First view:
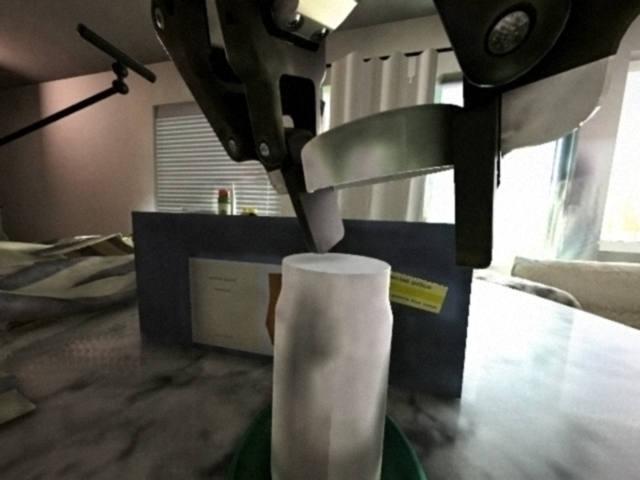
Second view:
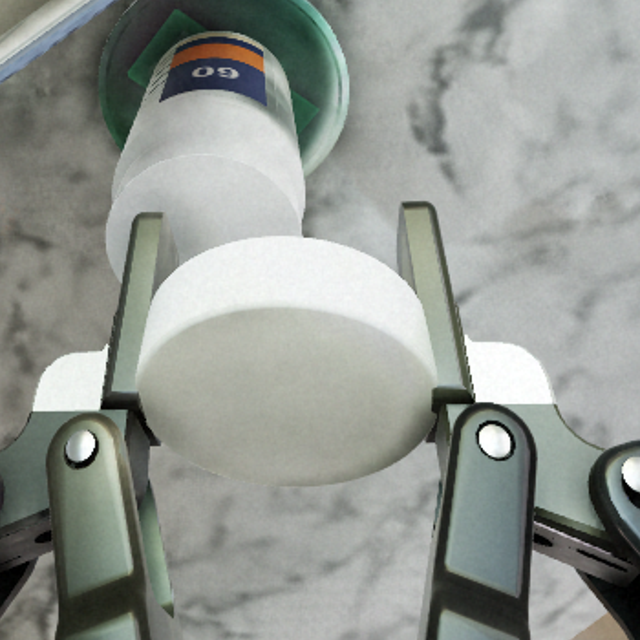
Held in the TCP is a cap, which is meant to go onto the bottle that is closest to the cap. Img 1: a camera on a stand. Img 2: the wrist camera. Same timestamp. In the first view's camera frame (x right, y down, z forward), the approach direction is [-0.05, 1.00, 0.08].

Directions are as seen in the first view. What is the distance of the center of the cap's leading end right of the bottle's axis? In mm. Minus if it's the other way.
13.9
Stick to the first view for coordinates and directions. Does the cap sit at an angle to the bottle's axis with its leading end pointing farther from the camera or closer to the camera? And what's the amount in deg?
Farther, 9 deg
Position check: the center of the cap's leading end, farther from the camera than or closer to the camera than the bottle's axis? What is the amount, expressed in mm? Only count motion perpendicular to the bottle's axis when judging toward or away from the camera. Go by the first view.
Closer, 8.9 mm
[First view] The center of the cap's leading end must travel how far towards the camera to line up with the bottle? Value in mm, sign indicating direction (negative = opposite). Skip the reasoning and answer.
-8.9
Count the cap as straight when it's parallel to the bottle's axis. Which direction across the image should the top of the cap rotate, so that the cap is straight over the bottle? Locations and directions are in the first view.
Right
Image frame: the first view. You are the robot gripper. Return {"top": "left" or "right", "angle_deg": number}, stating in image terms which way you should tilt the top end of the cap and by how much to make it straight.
{"top": "right", "angle_deg": 10}
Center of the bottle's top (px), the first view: (335, 260)
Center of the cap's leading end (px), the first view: (377, 181)
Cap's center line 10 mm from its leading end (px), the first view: (375, 150)
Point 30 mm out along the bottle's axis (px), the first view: (339, 187)
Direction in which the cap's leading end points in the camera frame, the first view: [0.15, 0.97, 0.20]
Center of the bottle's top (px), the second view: (203, 243)
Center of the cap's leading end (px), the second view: (285, 336)
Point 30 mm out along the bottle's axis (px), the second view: (193, 337)
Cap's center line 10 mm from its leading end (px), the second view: (285, 388)
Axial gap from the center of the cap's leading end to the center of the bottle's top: 30.5 mm
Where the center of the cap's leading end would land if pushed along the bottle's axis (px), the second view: (278, 240)
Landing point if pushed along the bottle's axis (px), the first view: (371, 267)
